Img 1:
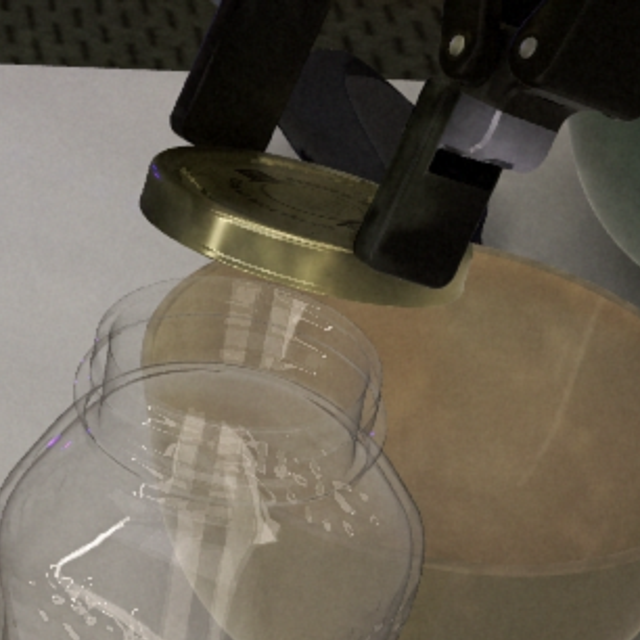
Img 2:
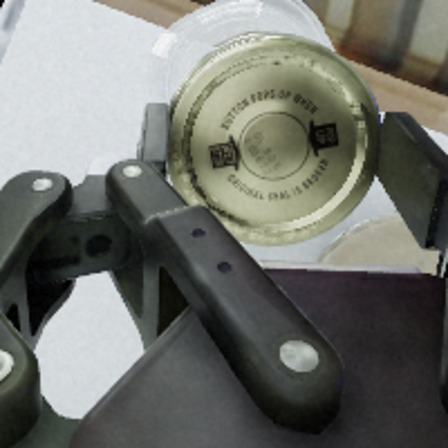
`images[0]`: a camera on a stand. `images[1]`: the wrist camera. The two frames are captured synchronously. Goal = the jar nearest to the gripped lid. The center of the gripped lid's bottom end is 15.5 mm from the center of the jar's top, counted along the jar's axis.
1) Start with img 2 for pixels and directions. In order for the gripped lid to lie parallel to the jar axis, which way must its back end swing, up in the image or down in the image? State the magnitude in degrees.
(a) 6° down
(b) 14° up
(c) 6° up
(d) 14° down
b
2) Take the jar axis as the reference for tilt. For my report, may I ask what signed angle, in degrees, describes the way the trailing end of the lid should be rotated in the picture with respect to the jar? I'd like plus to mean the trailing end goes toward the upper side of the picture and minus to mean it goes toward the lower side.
+14°
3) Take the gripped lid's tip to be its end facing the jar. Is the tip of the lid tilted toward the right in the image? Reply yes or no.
no
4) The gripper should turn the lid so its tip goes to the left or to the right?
So the tip goes to the right.
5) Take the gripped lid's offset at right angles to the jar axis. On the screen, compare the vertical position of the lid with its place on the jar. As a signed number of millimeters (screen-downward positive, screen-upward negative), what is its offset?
+17.1 mm
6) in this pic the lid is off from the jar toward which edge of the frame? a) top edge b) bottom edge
b
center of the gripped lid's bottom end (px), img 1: (300, 246)
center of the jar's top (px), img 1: (240, 350)
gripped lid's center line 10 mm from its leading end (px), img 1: (313, 199)
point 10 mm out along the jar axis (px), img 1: (248, 308)
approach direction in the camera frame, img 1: [-0.13, 0.83, 0.54]
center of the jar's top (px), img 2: (241, 84)
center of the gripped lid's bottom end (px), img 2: (268, 136)
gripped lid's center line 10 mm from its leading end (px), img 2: (274, 146)
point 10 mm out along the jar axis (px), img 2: (240, 83)
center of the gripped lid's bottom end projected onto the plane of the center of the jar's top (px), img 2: (268, 133)
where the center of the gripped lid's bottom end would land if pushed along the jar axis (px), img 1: (288, 312)
